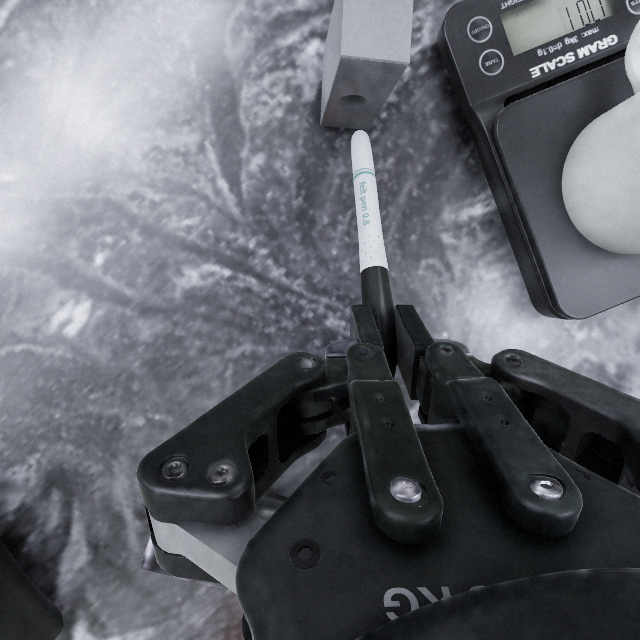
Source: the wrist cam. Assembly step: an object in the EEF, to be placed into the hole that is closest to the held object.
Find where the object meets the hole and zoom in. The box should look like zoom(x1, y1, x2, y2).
zoom(270, 60, 420, 210)
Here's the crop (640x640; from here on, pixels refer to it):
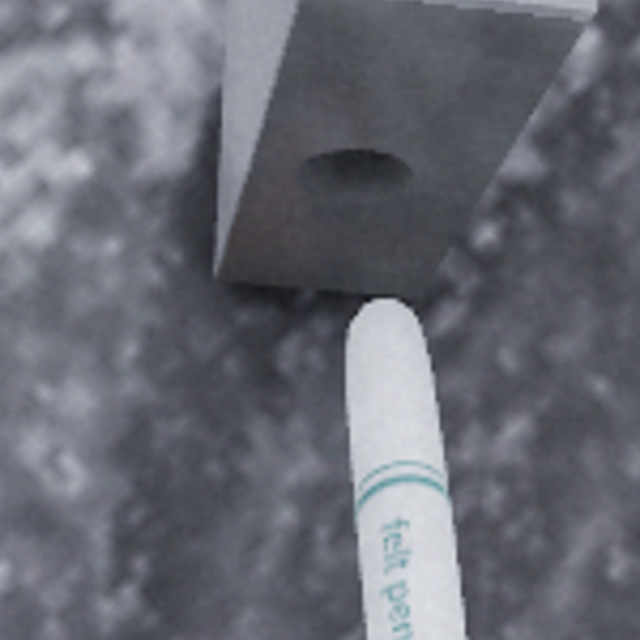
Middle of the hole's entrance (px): (354, 177)
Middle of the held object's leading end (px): (382, 316)
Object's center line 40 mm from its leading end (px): (409, 562)
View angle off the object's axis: 40°
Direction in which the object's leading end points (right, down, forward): [-0.04, -0.90, 0.43]
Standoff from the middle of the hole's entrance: 15 mm
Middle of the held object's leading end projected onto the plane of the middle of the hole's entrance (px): (388, 192)
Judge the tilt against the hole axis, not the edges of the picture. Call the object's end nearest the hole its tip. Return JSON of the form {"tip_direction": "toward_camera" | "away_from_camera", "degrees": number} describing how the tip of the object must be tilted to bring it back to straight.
{"tip_direction": "toward_camera", "degrees": 30}
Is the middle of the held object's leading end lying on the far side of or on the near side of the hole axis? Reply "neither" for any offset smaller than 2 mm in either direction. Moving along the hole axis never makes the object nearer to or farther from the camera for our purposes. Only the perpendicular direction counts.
Far side
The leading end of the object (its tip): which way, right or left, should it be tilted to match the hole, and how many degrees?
Right, 6°
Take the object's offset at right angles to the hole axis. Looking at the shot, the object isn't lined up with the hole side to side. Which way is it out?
Right
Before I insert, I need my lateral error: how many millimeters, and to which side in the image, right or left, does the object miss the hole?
4 mm, right
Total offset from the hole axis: 6 mm
